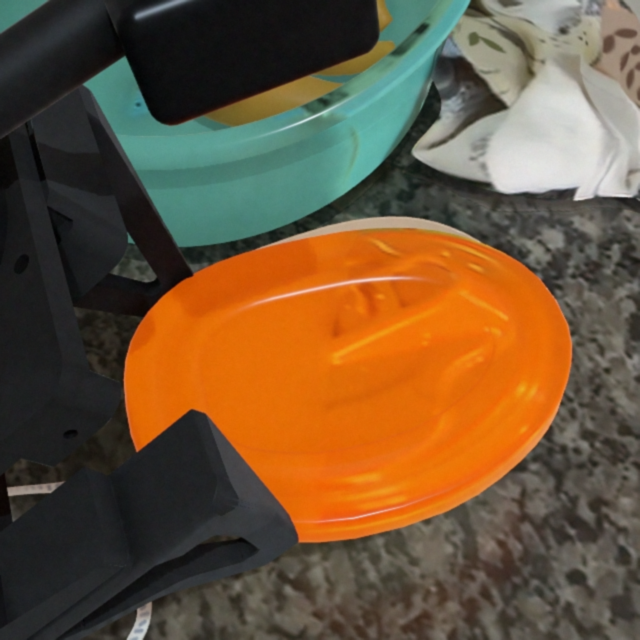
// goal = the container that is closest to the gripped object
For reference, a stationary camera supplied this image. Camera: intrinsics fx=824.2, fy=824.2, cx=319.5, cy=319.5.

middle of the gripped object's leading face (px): x=350, y=374
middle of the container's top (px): x=334, y=340
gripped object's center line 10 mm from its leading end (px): x=350, y=354
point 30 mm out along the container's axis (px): x=320, y=295
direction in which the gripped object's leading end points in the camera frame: [0.05, 0.61, 0.79]
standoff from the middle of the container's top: 13.9 mm
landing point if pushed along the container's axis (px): x=356, y=392
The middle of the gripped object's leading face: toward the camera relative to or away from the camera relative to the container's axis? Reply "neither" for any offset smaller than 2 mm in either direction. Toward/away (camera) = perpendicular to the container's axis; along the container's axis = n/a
toward
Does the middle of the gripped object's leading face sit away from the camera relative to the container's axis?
no
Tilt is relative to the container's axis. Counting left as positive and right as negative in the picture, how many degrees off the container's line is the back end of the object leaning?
-9°
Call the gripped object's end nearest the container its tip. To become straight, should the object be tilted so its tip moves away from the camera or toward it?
It should be tilted so its tip moves away from the camera.
